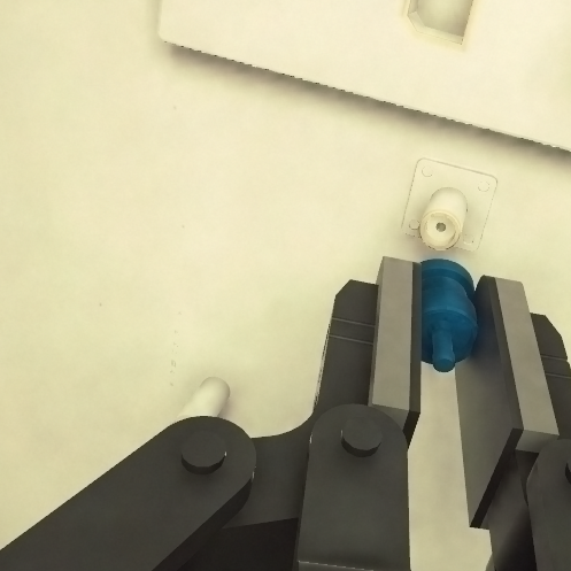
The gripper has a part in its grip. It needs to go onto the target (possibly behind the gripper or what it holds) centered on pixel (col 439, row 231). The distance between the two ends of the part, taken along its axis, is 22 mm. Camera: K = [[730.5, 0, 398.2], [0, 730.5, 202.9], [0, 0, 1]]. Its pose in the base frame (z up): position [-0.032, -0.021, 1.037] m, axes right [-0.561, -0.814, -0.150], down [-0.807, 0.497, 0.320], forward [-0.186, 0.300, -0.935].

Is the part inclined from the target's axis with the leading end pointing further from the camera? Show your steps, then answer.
Leading end at [437, 286]
20 mm back along its center line: [442, 358]
If it were straight, that would be at [425, 337]
The difference has a component of 17.1 px further from the camera
At about 5.24 px/mm, that's 17.1 / 5.24 = 3.3 mm
Its tail end leans asin(3.3 / 20) = 9° that way, so its leading end points nearer to the camera
Answer: no
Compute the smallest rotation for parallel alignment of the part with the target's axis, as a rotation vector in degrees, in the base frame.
[0, 14, 0]
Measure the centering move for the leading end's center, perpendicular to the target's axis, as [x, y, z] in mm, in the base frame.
[8.0, -5.4, 0.0]
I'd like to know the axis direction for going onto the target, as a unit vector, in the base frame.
[0.00, 0.00, -1.00]
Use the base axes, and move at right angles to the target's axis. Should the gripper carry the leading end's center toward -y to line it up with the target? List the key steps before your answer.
Move to the right ≈ -2.1 mm, along [-0.73, -0.69, 0.00]
Move further from the camera ≈ -9.4 mm, along [-0.69, 0.73, 0.00]
y: -2.1 × -0.69 + -9.4 × 0.73 = -5.4 mm
Answer: yes
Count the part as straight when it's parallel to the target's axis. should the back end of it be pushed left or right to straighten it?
left
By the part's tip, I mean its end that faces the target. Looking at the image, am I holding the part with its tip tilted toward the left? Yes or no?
Yes
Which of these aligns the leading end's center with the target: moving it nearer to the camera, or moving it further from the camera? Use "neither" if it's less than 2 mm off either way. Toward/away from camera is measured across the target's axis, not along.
nearer
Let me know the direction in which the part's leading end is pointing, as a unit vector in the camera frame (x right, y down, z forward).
[0.00, -0.50, 0.86]
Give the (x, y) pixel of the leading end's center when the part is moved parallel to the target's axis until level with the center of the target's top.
[439, 276]
